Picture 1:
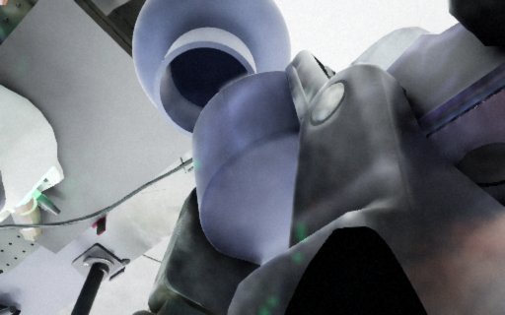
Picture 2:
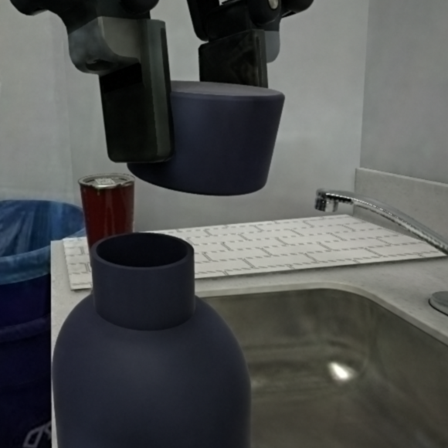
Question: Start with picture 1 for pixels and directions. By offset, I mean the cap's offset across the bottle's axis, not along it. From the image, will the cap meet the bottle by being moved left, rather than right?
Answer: Yes
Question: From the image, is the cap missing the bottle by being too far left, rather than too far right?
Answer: No
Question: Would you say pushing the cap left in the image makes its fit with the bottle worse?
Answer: No
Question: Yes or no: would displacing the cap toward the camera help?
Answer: Yes
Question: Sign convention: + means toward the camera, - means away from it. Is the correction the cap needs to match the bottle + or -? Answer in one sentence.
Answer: The correction is +.
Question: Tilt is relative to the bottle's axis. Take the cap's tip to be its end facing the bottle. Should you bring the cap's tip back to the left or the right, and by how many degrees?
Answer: The right, 9°
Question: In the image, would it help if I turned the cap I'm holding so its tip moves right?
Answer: Yes
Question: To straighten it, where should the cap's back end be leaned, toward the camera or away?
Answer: It should be leaned toward the camera.
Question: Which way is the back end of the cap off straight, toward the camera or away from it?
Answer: Away from the camera, by 6°.
